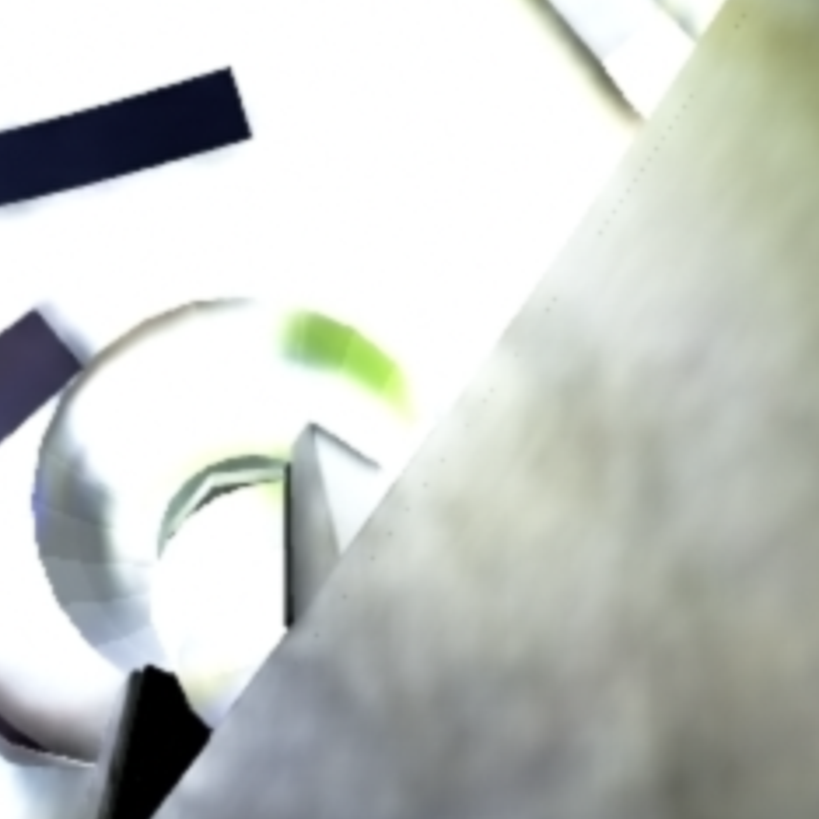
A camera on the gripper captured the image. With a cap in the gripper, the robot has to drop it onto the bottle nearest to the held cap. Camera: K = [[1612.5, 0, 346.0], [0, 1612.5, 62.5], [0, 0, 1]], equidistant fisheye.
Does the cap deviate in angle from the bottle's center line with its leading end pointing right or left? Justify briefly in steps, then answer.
Leading end at (264, 577)
10 mm back along its center line: (286, 620)
If it were straight, that would be at (269, 593)
The difference has a component of 17.2 px right
At about 8.73 px/mm, that's 17.2 / 8.73 = 2.0 mm
Its tail end leans asin(2.0 / 10) = 12° that way, so its leading end points left
Final answer: Left
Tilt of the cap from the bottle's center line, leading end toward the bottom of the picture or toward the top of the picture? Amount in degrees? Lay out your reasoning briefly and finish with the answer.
Leading end at (264, 577)
10 mm back along its center line: (286, 620)
If it were straight, that would be at (269, 593)
The difference has a component of 29.4 px toward the bottom of the picture
At about 8.42 px/mm, that's 29.4 / 8.42 = 3.5 mm
Its tail end leans asin(3.5 / 10) = 20° that way, so its leading end points toward the top of the picture
Final answer: Up, 20 degrees
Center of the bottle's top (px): (257, 565)
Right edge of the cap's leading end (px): (375, 564)
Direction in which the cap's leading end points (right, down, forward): [-0.29, -0.22, 0.93]
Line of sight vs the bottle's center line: 10 degrees
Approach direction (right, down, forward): [-0.10, 0.14, 0.98]
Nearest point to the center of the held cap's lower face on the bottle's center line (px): (262, 580)
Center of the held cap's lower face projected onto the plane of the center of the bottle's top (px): (260, 563)
